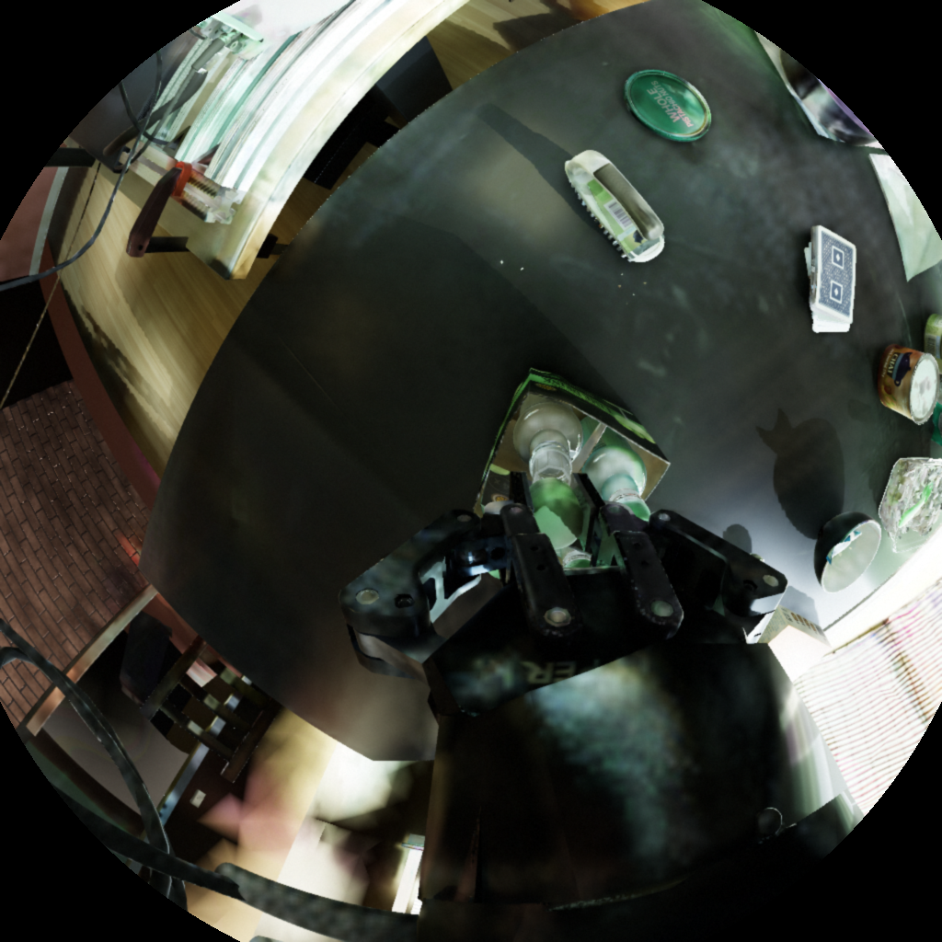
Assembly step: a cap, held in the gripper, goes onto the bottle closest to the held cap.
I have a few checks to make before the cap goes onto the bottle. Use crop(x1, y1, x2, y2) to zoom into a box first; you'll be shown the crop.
crop(480, 440, 590, 550)
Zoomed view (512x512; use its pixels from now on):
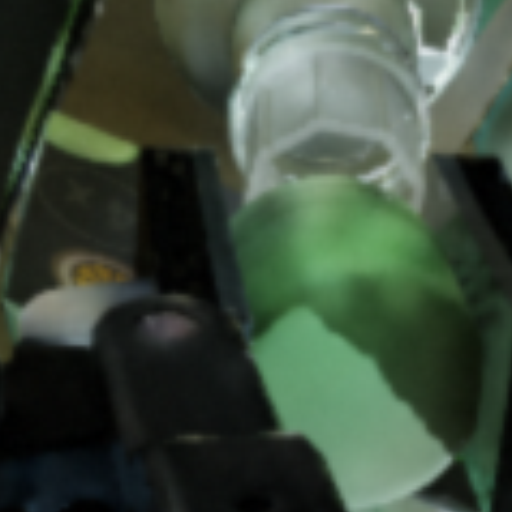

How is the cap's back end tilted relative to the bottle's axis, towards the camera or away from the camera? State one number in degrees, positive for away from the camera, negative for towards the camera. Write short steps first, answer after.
If it were straight, the cap would be seen about 30° from end-on
It's seen about 28° from end-on
Its back end leans 30 - 28 = 2° towards the camera, so its leading end points away from the camera
Final answer: -2

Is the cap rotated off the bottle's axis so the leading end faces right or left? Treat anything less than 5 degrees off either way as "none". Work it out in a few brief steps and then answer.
Leading end at (320, 287)
20 mm back along its center line: (351, 385)
If it were straight, that would be at (324, 397)
The difference has a component of 27.7 px right
At about 10.96 px/mm, that's 27.7 / 10.96 = 2.5 mm
Its back end leans asin(2.5 / 20) = 7° that way, so its leading end points left
Final answer: left
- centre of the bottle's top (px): (334, 201)
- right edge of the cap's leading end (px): (441, 273)
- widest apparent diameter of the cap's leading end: 245 px
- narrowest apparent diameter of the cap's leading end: 214 px
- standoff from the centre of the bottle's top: 18.1 mm
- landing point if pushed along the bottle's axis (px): (317, 204)
